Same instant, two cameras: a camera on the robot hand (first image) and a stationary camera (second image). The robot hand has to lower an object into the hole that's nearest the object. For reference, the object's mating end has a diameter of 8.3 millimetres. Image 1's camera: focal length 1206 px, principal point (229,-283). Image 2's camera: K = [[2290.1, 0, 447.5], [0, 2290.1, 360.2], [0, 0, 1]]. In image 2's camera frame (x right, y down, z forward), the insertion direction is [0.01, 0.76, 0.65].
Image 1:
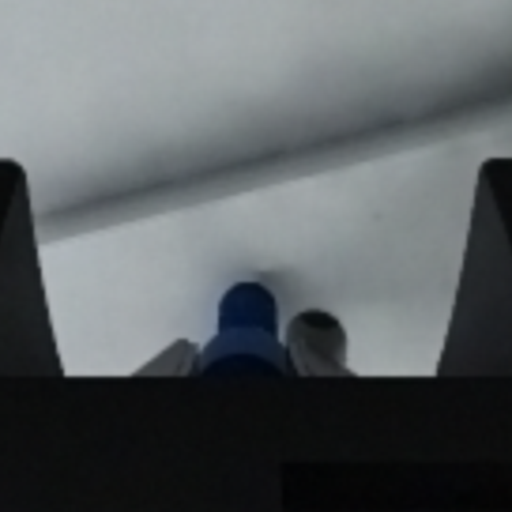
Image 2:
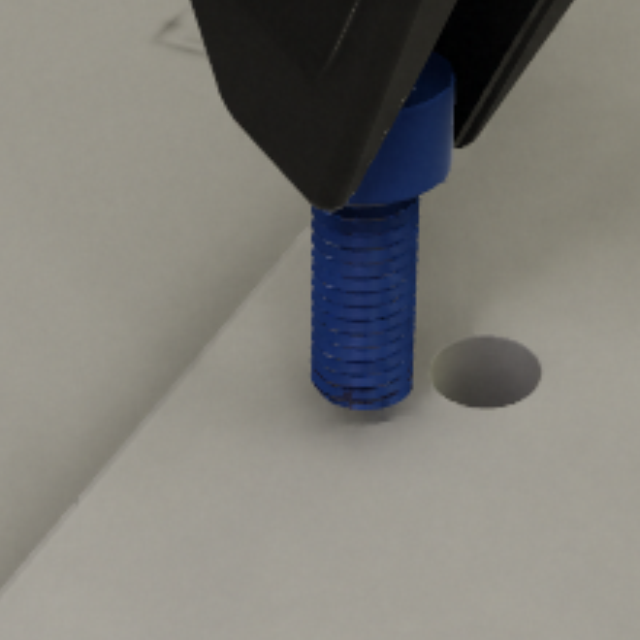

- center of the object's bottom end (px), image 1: (248,310)
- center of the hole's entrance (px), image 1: (315,343)
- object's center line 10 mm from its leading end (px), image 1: (245,341)
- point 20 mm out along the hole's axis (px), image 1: (304,419)
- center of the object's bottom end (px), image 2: (361,381)
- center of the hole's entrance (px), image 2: (485,370)
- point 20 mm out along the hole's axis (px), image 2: (486,171)
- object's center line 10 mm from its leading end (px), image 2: (362,276)
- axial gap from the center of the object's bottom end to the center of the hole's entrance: 2.1 mm
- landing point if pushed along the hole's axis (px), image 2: (362,400)
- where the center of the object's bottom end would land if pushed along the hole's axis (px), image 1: (249,303)
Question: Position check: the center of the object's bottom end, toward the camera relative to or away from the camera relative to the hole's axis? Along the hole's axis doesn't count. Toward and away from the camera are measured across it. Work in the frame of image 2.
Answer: toward
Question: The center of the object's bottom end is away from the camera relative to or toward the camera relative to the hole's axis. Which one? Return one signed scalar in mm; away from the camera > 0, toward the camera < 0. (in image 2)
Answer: -3.5
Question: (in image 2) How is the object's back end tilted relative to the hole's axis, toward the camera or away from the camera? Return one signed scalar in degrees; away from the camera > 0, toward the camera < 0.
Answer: 5
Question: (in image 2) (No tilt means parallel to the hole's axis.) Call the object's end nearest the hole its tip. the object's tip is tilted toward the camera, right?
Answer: yes
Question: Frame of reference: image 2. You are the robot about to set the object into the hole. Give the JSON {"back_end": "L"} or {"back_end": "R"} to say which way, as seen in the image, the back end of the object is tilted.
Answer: {"back_end": "R"}
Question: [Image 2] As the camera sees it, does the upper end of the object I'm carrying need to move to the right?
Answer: No
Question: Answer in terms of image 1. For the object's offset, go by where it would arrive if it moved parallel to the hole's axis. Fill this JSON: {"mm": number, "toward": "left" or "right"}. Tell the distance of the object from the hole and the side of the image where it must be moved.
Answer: {"mm": 10.2, "toward": "right"}
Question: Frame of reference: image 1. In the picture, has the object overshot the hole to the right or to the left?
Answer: It has overshot to the left.
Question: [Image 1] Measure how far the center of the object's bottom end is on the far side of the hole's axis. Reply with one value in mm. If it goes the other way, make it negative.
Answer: -2.9
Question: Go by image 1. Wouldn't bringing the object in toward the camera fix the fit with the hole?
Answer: No
